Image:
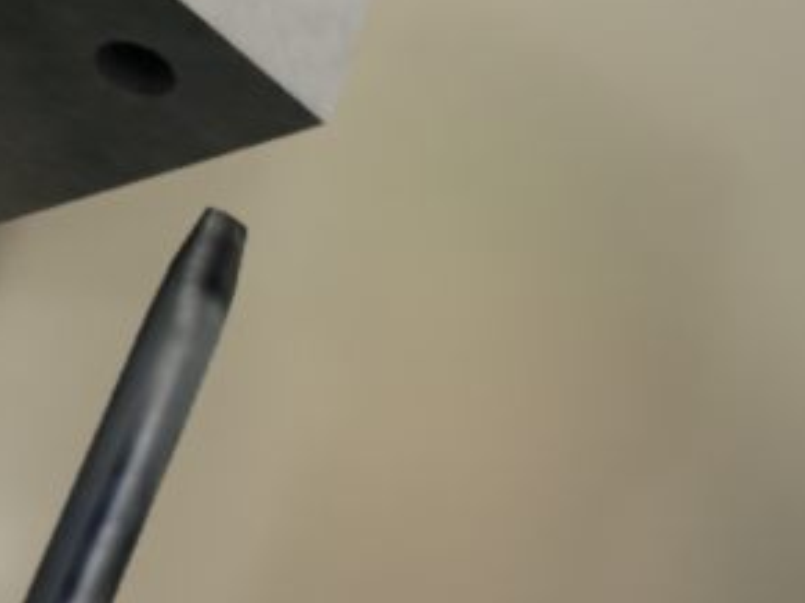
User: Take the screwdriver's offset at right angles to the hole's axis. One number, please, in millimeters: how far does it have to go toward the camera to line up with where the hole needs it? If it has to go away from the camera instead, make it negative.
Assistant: -4 mm
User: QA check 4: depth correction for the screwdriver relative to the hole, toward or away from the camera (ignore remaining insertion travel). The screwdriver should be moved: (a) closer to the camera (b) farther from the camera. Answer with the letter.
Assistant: b
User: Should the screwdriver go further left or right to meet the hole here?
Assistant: left
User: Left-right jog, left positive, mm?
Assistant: 10 mm
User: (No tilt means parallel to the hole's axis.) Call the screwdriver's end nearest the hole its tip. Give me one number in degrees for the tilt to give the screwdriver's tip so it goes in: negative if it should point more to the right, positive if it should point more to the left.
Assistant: +3.8°
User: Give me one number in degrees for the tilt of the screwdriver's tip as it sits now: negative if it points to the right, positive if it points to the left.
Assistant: -3.8°
